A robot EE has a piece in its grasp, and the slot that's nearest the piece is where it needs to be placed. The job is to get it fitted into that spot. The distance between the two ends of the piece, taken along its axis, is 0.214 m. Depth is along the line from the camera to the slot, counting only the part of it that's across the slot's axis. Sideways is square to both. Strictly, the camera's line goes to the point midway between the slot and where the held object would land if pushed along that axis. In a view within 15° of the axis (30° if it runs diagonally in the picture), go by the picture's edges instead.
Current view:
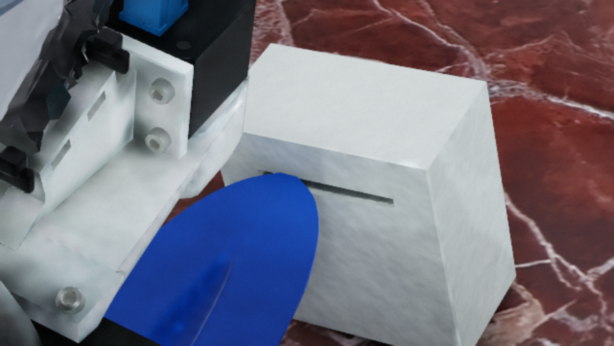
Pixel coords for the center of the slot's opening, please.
(325, 190)

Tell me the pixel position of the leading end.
(289, 175)

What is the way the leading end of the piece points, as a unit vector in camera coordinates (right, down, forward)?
[0.49, -0.68, 0.55]

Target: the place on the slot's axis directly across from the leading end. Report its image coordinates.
(323, 194)

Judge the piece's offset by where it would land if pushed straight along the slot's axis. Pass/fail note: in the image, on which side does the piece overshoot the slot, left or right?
Left

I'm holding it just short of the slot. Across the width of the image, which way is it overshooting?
To the left.

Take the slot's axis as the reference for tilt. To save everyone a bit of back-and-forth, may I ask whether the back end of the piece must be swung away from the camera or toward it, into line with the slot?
Toward

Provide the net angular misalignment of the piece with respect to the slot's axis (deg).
4°
